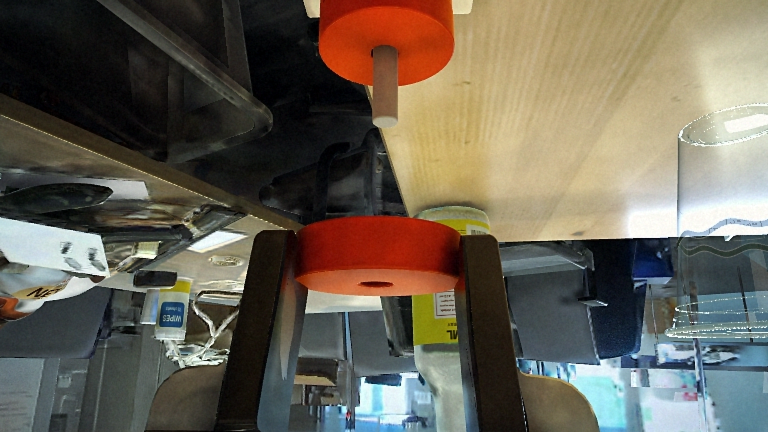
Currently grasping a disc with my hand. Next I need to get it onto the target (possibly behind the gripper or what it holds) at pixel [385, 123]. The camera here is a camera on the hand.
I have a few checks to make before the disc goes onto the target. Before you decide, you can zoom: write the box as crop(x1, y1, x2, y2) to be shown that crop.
crop(220, 20, 560, 360)
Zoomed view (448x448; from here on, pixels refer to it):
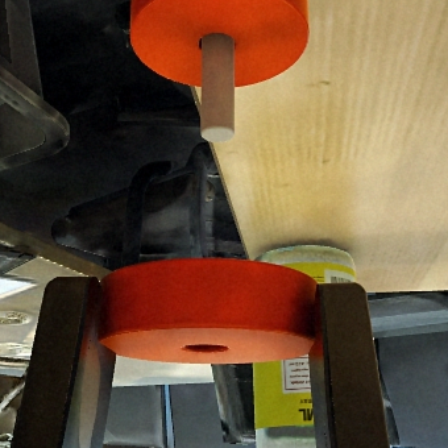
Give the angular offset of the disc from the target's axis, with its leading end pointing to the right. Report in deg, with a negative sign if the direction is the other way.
0
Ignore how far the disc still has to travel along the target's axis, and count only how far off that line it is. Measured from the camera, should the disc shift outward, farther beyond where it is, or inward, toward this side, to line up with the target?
Outward
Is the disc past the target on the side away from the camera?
No
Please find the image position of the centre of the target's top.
(217, 135)
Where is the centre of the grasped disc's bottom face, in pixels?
(208, 288)
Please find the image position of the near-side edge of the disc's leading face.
(208, 256)
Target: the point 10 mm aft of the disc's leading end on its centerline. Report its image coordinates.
(208, 347)
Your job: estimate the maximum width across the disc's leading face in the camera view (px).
221
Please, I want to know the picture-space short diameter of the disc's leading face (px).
55
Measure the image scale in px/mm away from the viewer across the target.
2.3
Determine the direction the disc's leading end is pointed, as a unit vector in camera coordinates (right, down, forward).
[0.01, -0.96, 0.29]
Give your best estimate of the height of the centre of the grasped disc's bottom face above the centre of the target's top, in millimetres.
34
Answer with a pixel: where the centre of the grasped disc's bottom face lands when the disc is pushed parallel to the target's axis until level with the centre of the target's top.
(209, 107)
